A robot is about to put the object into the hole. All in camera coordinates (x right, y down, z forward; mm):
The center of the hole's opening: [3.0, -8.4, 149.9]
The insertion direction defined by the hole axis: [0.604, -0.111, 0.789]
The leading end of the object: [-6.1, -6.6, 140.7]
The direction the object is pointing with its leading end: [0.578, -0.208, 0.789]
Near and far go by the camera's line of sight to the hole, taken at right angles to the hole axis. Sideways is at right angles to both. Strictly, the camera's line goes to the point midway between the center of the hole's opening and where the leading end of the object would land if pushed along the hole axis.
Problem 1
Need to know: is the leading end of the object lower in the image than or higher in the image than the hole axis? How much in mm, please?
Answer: 0 mm
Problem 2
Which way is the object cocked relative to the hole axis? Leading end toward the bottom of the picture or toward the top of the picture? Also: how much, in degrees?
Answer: up, 5.7 deg
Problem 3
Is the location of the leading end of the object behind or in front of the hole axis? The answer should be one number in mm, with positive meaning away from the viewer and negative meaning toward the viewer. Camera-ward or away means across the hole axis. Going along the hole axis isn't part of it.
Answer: 2
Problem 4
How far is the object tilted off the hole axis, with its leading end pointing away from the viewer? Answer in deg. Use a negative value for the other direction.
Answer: 0.8
